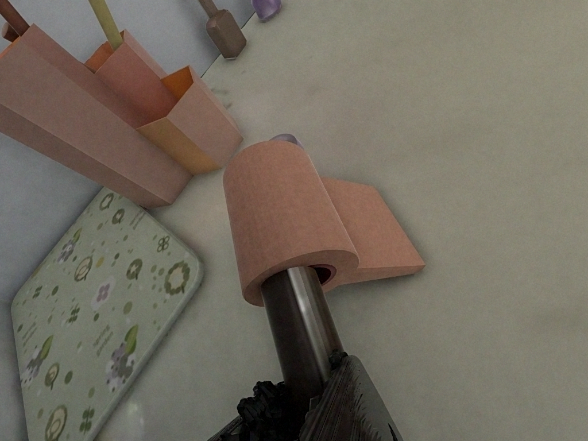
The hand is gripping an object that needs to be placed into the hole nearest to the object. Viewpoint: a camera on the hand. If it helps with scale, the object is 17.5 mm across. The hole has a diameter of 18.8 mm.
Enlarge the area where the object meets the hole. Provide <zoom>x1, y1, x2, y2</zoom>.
<zoom>160, 210, 370, 420</zoom>
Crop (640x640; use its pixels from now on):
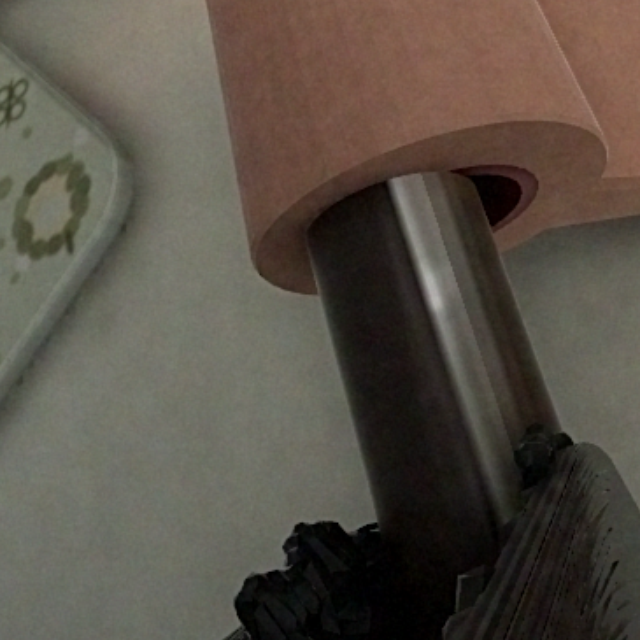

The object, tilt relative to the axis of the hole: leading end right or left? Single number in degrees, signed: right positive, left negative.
-0.7

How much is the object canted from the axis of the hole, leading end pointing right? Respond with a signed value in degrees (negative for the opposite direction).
-0.7

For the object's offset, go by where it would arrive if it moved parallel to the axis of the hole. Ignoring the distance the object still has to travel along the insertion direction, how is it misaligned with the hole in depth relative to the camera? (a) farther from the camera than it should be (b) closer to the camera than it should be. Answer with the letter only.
b

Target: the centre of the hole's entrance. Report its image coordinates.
[437, 220]

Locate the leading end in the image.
[392, 218]

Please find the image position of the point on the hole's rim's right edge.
[522, 192]

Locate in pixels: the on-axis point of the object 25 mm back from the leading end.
[479, 501]

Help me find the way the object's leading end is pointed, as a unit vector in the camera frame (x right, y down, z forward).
[-0.29, -0.77, 0.57]

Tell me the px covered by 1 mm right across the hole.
9.6

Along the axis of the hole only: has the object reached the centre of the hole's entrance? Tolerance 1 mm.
Yes

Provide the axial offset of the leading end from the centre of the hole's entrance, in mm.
0.3 mm

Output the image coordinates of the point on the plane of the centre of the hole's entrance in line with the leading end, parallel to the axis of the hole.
[391, 215]

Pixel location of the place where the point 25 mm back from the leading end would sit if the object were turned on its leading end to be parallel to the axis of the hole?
[476, 502]
